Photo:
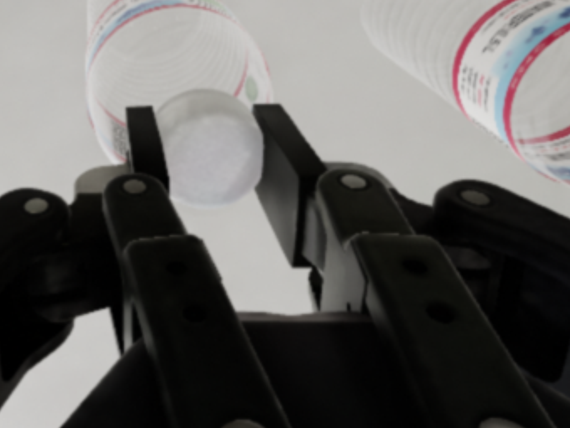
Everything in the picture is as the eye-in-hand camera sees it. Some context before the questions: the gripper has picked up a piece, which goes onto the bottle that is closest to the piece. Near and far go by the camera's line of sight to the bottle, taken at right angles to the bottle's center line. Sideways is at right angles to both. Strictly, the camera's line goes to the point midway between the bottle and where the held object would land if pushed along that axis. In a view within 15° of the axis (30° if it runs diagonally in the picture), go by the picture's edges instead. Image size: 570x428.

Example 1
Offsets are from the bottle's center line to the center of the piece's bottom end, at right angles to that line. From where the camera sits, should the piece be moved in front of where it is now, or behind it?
behind
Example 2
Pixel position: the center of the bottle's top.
(206, 180)
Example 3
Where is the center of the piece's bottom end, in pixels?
(201, 139)
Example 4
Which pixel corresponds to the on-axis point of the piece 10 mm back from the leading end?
(208, 157)
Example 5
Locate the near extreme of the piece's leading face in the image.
(184, 90)
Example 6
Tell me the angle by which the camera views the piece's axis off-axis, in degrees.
27
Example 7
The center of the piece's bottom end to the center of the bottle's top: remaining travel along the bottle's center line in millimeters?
2 mm
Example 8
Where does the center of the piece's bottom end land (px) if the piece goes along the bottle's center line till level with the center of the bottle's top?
(200, 136)
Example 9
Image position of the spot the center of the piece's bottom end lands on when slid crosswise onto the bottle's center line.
(208, 184)
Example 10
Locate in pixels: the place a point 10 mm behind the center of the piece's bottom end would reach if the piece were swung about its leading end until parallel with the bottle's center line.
(208, 158)
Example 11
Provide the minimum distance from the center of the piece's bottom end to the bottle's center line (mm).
13
